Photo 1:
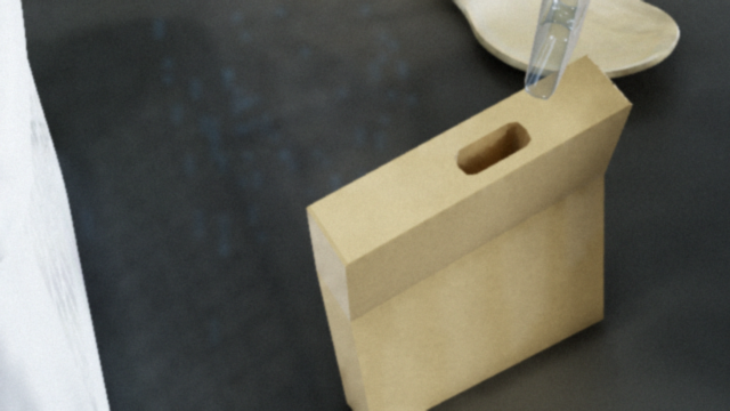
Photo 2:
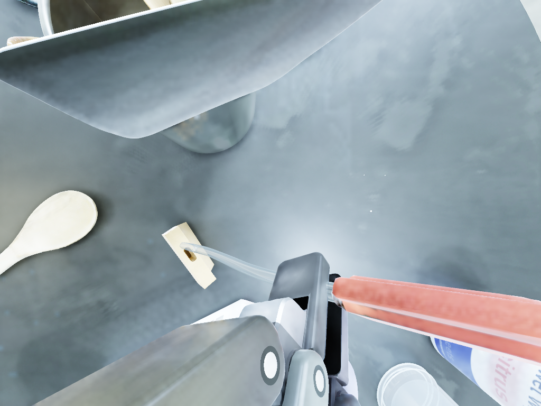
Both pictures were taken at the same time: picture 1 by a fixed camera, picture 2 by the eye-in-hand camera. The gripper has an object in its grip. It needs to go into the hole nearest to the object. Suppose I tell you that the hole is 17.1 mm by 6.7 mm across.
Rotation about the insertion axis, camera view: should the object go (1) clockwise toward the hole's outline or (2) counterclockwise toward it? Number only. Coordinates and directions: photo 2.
1
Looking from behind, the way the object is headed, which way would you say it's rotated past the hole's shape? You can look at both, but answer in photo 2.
Counterclockwise.
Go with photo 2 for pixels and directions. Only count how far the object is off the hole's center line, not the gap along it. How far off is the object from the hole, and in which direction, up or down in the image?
9 mm up
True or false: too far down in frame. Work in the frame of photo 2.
False
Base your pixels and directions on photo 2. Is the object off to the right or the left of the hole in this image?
The left
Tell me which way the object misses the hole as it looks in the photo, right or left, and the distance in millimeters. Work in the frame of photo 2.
Left, 7 millimeters
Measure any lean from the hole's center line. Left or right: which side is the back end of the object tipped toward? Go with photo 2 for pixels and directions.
Right
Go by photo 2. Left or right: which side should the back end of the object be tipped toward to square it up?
Left
